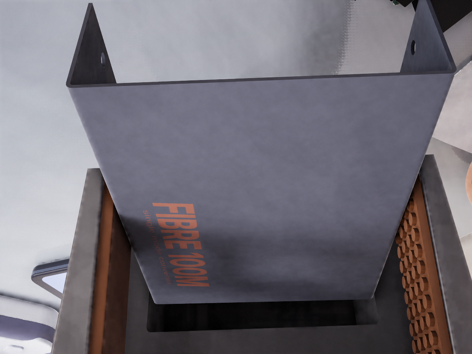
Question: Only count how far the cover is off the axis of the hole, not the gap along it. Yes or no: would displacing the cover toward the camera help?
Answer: Yes

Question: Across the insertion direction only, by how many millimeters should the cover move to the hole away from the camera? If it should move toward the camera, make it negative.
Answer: -4.5 mm
